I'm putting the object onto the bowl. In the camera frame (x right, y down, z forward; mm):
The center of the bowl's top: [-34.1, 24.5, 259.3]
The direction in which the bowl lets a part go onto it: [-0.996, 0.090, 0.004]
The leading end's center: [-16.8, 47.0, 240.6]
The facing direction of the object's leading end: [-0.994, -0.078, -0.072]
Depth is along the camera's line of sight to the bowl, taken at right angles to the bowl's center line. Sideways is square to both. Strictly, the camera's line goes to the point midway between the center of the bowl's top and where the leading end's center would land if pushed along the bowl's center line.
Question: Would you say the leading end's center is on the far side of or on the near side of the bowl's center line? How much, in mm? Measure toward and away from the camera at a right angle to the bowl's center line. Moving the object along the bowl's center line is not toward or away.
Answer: near side, 15.3 mm
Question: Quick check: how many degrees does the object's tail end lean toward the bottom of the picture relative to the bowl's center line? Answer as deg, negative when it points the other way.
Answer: +9
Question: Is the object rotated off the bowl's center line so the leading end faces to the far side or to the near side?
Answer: near side
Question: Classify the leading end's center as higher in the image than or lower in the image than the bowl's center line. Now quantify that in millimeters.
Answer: lower, 26.2 mm
